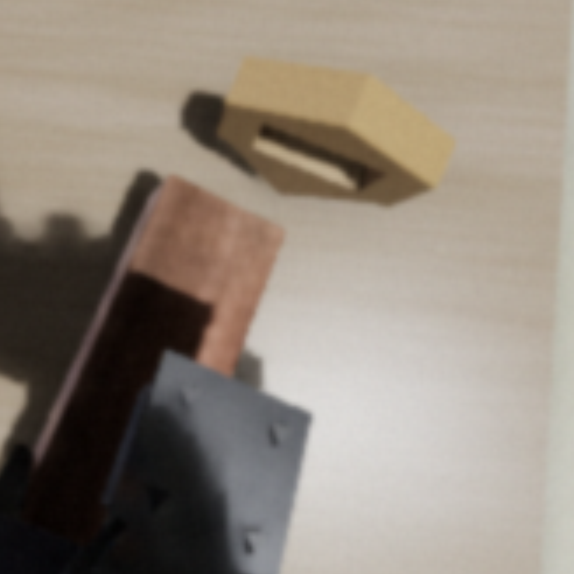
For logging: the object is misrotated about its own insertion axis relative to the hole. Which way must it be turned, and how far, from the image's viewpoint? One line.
counterclockwise 12 degrees
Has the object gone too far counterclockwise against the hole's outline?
No
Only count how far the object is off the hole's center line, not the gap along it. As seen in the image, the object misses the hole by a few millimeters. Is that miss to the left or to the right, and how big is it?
To the left, 23.0 mm
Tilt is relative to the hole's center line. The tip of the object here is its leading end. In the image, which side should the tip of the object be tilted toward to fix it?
Right
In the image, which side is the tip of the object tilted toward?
Left
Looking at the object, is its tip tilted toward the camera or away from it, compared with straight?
away
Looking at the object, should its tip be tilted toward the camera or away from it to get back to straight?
toward
